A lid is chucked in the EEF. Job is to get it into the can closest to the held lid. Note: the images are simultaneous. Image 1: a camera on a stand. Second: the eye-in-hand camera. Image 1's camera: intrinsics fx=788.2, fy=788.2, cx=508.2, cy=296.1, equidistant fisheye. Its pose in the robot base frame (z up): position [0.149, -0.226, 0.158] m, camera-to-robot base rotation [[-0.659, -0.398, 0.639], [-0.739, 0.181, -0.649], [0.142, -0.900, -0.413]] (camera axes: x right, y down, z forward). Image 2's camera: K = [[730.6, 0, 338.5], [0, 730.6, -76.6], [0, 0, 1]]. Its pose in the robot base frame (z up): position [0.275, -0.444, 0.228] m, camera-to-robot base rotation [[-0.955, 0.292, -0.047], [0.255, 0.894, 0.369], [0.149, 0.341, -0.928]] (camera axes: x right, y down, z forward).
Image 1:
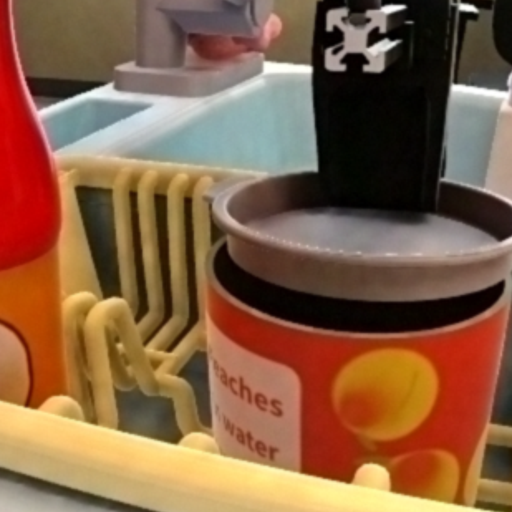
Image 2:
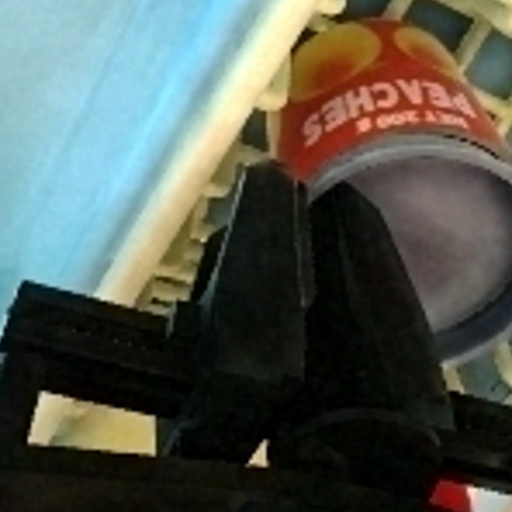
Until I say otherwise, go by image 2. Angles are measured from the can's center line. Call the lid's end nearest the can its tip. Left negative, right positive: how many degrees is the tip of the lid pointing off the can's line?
4°
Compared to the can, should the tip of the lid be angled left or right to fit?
Left.
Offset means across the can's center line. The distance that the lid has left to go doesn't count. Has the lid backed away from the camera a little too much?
No
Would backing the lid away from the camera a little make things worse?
No
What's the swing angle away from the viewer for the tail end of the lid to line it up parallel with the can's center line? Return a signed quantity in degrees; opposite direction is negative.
+1
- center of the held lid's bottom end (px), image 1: (371, 246)
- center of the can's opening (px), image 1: (359, 264)
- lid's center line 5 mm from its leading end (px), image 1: (373, 223)
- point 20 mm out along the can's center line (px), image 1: (367, 170)
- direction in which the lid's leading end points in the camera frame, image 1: [-0.12, 0.93, 0.36]
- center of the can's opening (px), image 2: (408, 239)
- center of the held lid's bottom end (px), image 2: (406, 240)
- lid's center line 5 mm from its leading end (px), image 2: (410, 257)
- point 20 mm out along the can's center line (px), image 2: (431, 308)
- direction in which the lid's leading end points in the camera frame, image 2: [-0.08, -0.34, 0.94]
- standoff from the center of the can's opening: 3.2 mm
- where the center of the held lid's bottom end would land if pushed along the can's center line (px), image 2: (403, 230)
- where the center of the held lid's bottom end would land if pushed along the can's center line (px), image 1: (370, 261)
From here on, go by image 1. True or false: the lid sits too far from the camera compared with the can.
True
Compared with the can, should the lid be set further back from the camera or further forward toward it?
Further forward
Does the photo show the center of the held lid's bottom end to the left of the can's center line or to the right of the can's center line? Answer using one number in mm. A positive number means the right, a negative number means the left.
+2.2
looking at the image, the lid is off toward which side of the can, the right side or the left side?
the right side
